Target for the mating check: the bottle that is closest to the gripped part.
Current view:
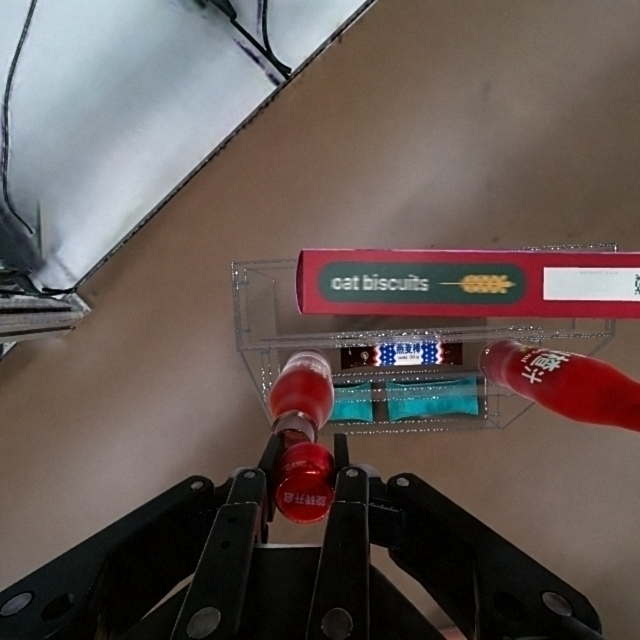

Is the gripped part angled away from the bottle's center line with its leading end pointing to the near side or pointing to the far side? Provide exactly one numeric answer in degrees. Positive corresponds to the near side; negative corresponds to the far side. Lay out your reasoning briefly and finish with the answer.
Leading end at (307, 467)
10 mm back along its center line: (306, 483)
If it were straight, that would be at (306, 480)
The difference has a component of 2.0 px to the far side
At about 2.1 px/mm, that's 2.0 / 2.1 = 1.0 mm
Its tail end leans asin(1.0 / 10) = 6° that way, so its leading end points to the near side
So: 6
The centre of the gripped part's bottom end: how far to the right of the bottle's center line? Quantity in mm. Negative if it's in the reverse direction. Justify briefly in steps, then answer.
Leading end at (307, 467), bottle at (291, 449)
Gap along the axis ≈ 14.6 mm
Pushed straight on, it lands at (309, 451)
Its miss has a component of 18.4 px right
Scale that way ≈ 1.84 px/mm
Offset = 18.4 / 1.84 = 10.0 mm
So: 10.0
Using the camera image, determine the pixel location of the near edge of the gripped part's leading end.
(312, 442)
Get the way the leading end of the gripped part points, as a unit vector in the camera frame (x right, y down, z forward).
[0.01, -0.17, 0.99]
